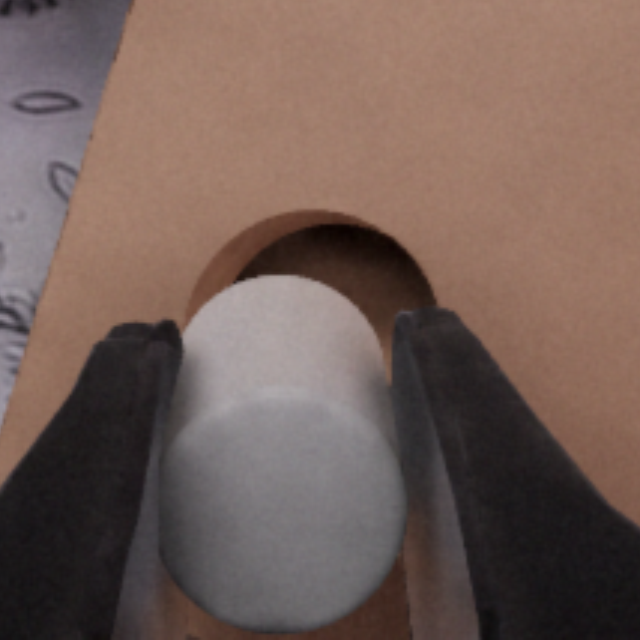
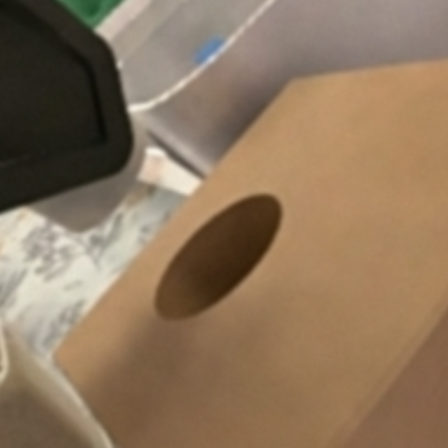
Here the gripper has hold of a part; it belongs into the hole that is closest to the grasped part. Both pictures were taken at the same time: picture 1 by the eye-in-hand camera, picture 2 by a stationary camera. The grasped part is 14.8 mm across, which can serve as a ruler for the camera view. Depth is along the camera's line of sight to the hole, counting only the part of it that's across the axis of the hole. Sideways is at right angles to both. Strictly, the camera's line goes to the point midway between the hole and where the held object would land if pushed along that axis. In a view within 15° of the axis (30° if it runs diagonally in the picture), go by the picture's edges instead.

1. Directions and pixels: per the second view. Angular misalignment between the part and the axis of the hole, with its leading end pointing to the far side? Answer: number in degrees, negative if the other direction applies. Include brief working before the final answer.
If it were straight, the part would be seen about 77° from end-on
It's seen about 63° from end-on
Its tail end leans 77 - 63 = 14° to the near side, so its leading end points to the far side
So: 14
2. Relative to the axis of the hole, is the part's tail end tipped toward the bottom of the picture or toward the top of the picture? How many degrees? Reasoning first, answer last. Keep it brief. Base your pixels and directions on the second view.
Leading end at [103, 175]
10 mm back along its center line: [31, 130]
If it were straight, that would be at [38, 113]
The difference has a component of 16.9 px toward the bottom of the picture
At about 9.36 px/mm, that's 16.9 / 9.36 = 1.8 mm
Its tail end leans asin(1.8 / 10) = 10° that way, so its leading end points toward the top of the picture
So: down, 10°
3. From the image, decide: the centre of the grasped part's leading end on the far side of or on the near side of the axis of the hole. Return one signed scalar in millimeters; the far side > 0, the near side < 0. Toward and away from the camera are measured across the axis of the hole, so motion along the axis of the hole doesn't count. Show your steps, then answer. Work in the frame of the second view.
Leading end at [103, 175], hole at [215, 254]
Gap along the axis ≈ 17.2 mm
Pushed straight in, it lands at [203, 273]
Its miss has a component of 4.7 px to the near side
Scale that way ≈ 3.39 px/mm
Offset = 4.7 / 3.39 = 1.4 mm
So: -1.4
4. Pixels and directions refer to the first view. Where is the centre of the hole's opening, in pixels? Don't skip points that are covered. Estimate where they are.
[311, 341]
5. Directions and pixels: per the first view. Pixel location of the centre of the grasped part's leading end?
[279, 378]
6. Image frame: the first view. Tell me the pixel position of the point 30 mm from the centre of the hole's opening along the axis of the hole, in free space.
[248, 330]
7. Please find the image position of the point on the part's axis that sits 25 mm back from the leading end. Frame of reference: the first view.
[279, 494]
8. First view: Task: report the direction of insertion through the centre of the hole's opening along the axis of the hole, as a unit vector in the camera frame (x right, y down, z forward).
[0.12, 0.17, 0.98]
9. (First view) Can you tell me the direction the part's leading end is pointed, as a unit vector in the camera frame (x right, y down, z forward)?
[-0.03, -0.10, 0.99]
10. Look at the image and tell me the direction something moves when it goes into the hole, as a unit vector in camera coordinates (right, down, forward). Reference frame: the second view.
[0.68, 0.63, 0.36]
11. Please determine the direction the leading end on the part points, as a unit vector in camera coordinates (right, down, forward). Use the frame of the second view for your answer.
[0.73, 0.39, 0.56]
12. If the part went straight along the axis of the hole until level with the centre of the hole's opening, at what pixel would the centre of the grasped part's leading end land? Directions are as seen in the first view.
[312, 380]
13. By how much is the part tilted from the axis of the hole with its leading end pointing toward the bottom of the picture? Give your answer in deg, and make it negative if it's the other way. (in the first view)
-16
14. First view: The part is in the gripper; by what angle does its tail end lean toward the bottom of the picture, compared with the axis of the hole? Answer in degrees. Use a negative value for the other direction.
16
